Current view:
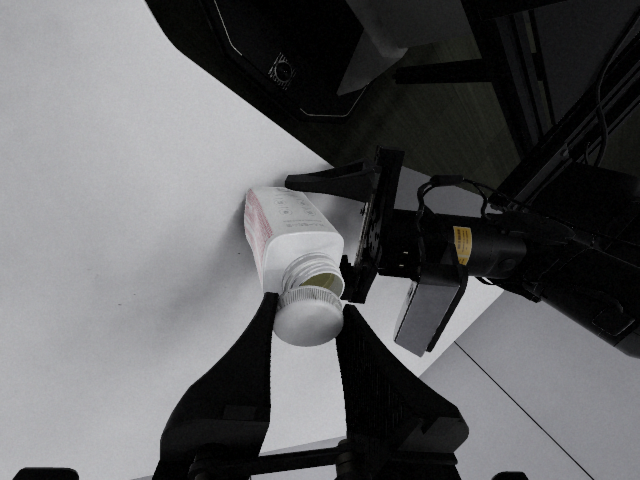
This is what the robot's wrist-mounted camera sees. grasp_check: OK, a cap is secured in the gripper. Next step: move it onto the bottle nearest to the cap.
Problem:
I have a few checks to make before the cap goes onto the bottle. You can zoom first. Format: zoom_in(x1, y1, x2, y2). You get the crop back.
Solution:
zoom_in(210, 190, 390, 370)
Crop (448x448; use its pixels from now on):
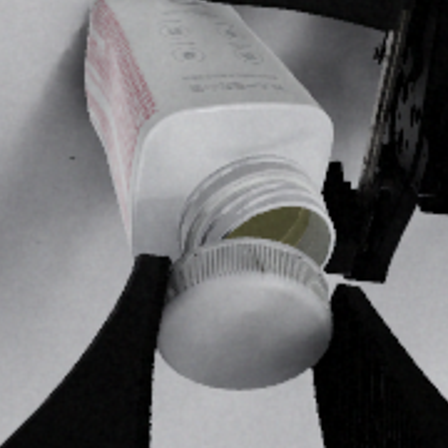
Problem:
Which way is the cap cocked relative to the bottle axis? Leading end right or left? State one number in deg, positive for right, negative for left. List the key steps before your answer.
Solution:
Leading end at (243, 298)
10 mm back along its center line: (243, 335)
If it were straight, that would be at (258, 332)
The difference has a component of 15.0 px left
At about 4.66 px/mm, that's 15.0 / 4.66 = 3.2 mm
Its tail end leans asin(3.2 / 10) = 19° that way, so its leading end points right
Answer: 19
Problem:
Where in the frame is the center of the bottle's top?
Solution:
(272, 259)
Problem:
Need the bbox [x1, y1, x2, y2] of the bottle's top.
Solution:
[204, 201, 335, 311]
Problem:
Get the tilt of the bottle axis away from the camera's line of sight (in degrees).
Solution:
50°
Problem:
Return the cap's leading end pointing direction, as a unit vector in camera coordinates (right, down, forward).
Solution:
[-0.06, -0.55, 0.83]
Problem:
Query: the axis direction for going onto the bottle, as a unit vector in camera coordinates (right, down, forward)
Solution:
[-0.38, -0.50, 0.78]
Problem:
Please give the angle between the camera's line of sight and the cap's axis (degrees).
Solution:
50°
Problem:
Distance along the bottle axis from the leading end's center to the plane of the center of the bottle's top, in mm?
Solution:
8.6 mm
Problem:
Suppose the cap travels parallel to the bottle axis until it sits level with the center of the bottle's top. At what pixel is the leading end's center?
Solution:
(231, 273)
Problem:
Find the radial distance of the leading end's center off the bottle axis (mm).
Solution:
10.9 mm
